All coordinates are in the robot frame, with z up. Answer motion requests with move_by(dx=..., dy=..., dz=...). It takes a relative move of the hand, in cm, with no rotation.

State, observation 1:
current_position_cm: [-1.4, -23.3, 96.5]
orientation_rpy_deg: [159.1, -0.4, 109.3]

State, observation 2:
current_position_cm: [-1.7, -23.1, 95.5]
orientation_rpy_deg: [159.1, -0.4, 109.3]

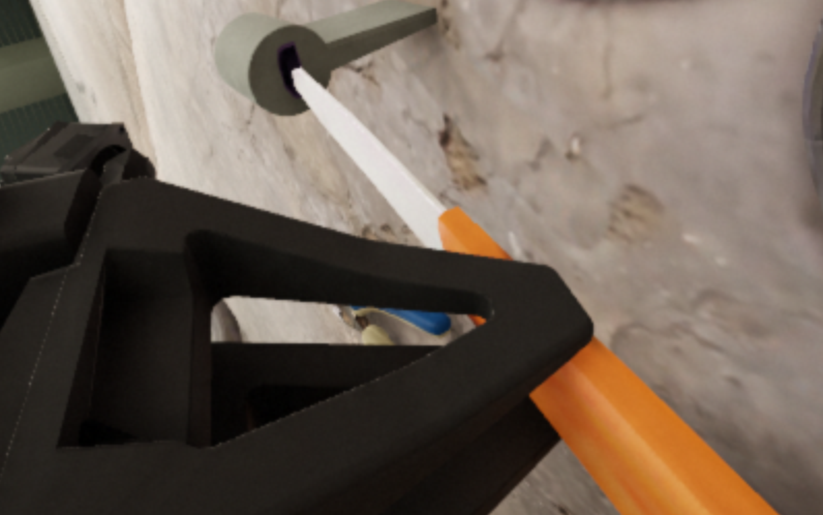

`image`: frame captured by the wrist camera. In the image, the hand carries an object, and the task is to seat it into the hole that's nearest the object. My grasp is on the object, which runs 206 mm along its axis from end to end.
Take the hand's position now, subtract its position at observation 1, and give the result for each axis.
[-0.3, 0.2, -1.0]
